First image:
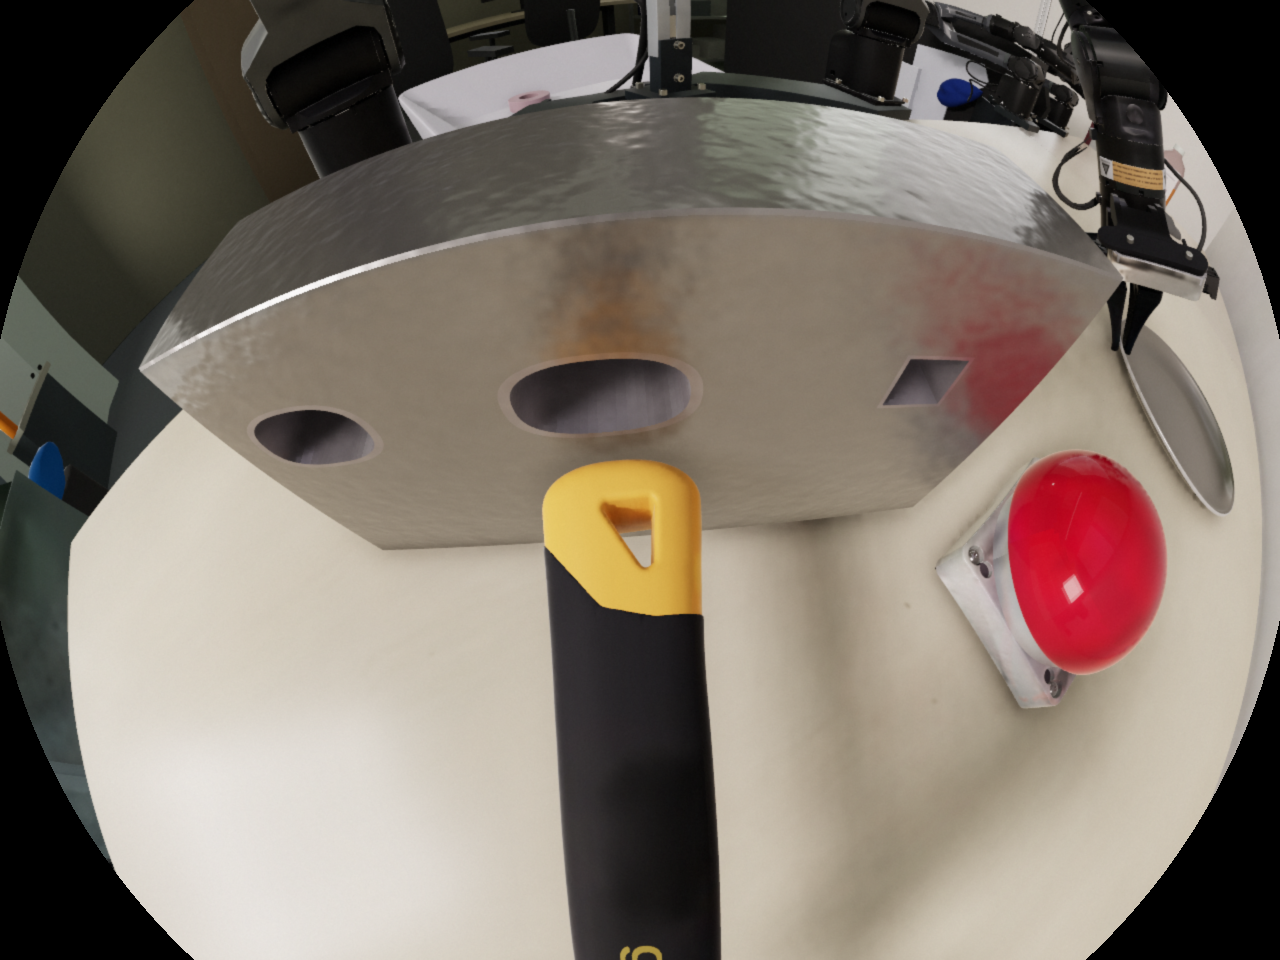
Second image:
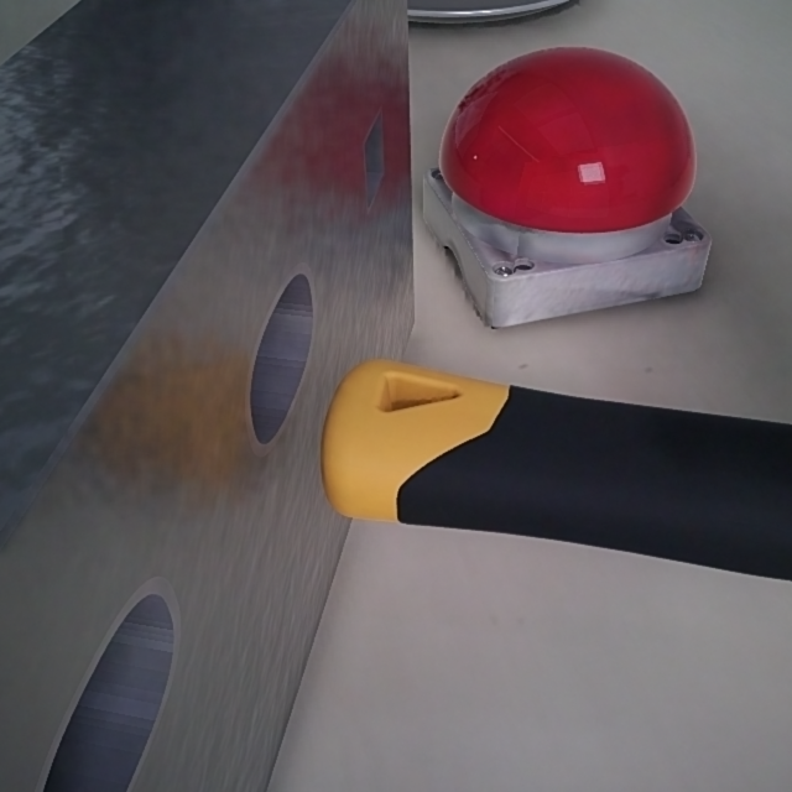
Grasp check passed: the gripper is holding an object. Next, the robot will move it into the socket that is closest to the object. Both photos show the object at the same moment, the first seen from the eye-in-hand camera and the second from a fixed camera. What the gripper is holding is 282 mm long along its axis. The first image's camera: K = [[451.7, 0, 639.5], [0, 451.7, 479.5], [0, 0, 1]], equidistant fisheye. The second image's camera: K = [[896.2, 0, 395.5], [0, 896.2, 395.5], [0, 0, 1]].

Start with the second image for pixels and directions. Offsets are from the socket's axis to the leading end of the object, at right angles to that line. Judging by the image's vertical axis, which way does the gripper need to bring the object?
Up
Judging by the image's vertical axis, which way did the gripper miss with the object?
Down
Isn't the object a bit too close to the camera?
No
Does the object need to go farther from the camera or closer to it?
Closer to the camera, by 16.0 mm.
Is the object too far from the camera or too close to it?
Too far from the camera, by 16.0 mm.
